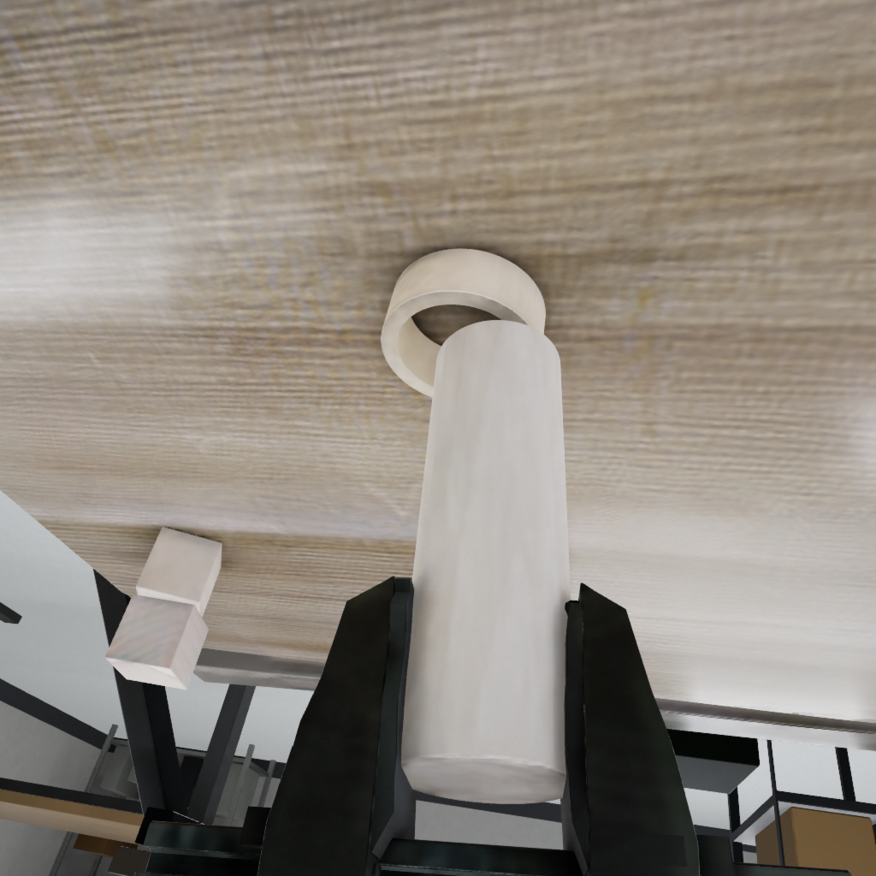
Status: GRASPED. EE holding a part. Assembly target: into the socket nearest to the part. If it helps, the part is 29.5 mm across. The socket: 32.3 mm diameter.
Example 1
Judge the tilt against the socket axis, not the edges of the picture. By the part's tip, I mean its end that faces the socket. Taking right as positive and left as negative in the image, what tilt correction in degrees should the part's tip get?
5°

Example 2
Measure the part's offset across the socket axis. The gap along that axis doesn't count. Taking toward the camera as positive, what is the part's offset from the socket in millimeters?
6.3 mm

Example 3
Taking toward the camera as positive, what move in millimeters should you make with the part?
-6.3 mm

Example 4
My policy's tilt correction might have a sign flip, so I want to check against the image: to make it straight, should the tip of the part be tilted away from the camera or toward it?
The tip should be tilted toward the camera.

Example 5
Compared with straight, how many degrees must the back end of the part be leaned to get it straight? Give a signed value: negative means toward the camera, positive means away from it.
+2°

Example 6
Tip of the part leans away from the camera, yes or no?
Yes

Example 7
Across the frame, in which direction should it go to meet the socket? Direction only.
left
